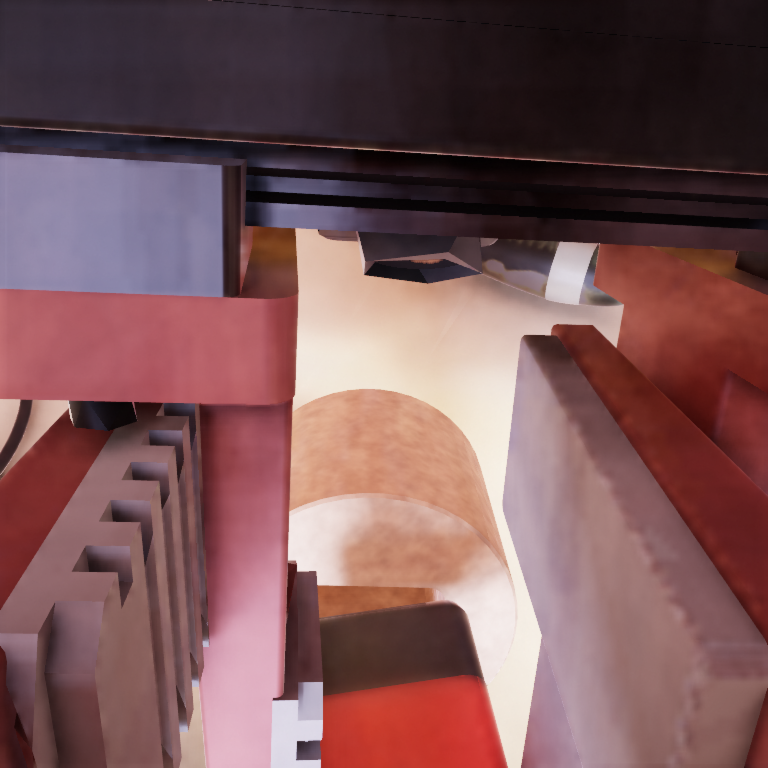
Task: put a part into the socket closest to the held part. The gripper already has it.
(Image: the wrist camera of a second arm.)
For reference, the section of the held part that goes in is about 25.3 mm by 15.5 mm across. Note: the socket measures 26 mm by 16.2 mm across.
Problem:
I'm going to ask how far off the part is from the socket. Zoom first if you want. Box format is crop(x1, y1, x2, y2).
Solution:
crop(190, 378, 580, 768)
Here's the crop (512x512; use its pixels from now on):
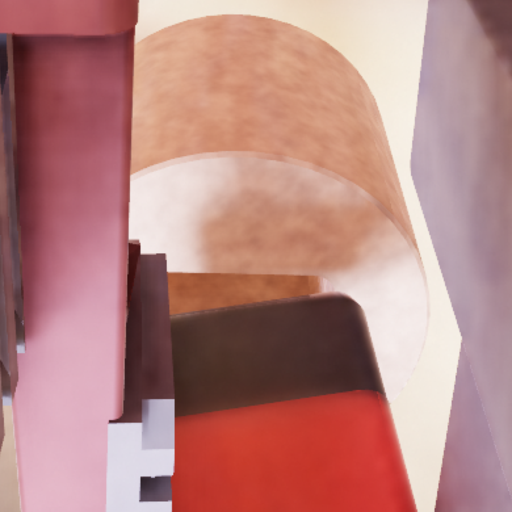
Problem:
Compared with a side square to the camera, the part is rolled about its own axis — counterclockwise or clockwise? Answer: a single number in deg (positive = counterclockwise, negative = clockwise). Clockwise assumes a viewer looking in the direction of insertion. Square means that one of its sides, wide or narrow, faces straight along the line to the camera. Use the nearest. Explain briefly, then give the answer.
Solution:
Across its leading end, its midline runs from [149, 358] to [358, 328]
Square to the camera, that would run from [149, 358] to [358, 328]
So it's rolled about 0°
Answer: 0
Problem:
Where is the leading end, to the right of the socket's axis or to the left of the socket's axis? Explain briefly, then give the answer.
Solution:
Leading end at [254, 343], socket at [233, 324]
Gap along the axis ≈ 14.3 mm
Pushed straight in, it lands at [251, 266]
Its miss has a component of 18.9 px right
Scale that way ≈ 7.79 px/mm
Offset = 18.9 / 7.79 = 2.4 mm
Answer: right
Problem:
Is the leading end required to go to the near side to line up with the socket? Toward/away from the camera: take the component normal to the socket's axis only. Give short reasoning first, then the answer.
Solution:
Leading end at [254, 343], socket at [233, 324]
Gap along the axis ≈ 14.3 mm
Pushed straight in, it lands at [251, 266]
Its miss has a component of 58.1 px to the near side
Scale that way ≈ 6.34 px/mm
Offset = 58.1 / 6.34 = 9.2 mm
Answer: no
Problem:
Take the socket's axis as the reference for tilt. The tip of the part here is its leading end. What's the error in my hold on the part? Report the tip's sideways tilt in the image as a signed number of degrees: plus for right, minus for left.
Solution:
-4°
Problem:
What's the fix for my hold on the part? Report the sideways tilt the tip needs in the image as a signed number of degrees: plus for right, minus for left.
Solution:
4°
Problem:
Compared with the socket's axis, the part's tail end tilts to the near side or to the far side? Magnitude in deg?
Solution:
far side, 5°
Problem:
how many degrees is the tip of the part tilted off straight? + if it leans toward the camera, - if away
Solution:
+5°
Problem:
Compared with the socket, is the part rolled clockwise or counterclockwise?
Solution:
counterclockwise
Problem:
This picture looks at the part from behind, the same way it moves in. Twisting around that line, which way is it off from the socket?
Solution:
Counterclockwise.
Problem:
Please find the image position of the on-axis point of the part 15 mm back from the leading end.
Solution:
[268, 453]
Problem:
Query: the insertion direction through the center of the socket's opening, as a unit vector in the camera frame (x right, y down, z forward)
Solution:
[-0.02, -0.39, 0.92]
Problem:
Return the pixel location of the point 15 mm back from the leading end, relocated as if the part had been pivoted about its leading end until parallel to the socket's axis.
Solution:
[257, 445]
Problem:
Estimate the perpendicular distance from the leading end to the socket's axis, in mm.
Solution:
9.5 mm
